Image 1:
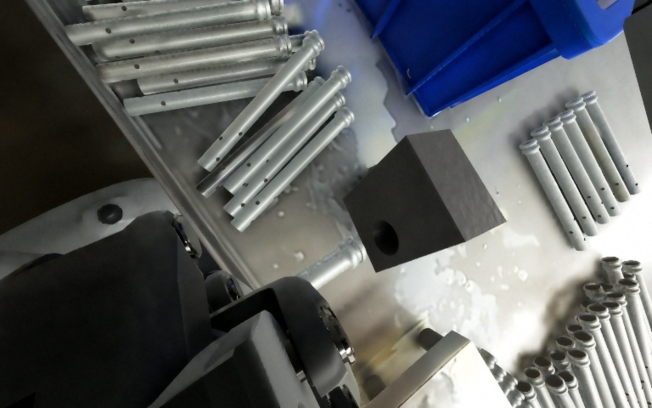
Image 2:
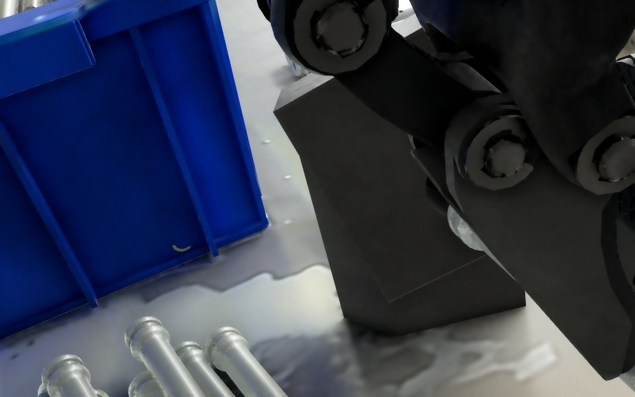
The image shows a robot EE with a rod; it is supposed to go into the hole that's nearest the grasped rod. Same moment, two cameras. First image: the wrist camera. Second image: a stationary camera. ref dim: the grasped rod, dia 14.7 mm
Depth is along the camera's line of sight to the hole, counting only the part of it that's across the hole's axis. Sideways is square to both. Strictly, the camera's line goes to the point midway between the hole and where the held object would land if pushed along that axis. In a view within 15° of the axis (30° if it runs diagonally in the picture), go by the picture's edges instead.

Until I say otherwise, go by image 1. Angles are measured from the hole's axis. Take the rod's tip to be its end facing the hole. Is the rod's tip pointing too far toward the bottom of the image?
No
